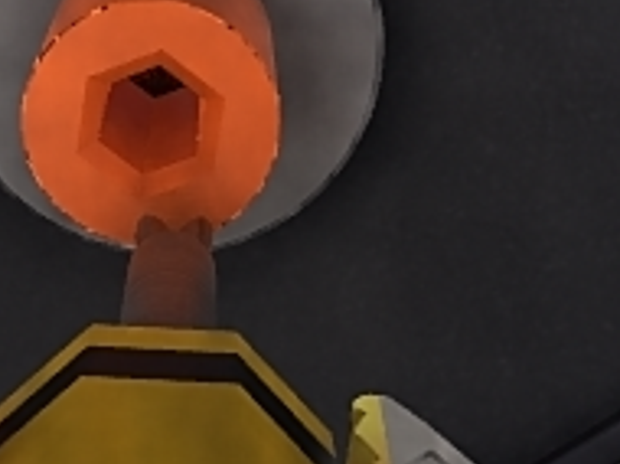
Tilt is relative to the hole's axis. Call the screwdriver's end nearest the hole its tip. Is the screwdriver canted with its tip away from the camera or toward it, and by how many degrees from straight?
Tip away from the camera, 6.4°

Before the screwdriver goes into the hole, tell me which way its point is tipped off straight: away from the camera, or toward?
Away

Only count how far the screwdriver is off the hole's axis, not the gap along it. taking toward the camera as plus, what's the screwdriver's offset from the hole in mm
-13 mm

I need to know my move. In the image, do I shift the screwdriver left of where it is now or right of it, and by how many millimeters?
Left of it, 4 mm

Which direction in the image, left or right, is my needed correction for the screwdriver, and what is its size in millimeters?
Left, 4 mm
